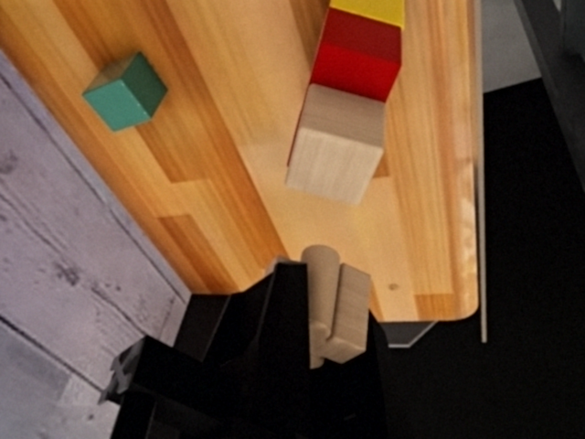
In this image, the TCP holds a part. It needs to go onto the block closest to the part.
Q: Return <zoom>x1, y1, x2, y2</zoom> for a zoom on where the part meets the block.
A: <zoom>170, 50, 450, 330</zoom>
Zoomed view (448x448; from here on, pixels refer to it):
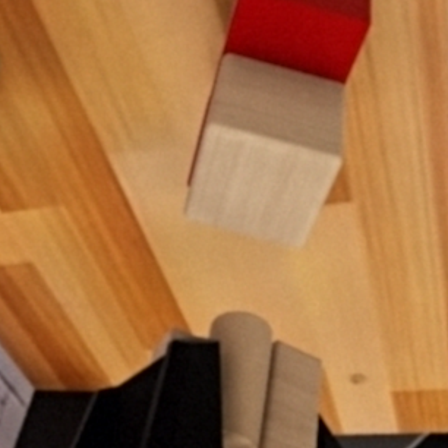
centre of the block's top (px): (258, 193)
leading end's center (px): (236, 353)
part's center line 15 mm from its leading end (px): (225, 419)
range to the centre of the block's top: 16.6 cm
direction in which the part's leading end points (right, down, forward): [0.17, -0.75, 0.63]
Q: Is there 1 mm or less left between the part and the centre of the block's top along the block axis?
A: no
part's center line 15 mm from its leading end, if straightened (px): (227, 418)
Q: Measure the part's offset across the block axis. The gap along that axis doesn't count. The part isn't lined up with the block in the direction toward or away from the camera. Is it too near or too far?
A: Too far
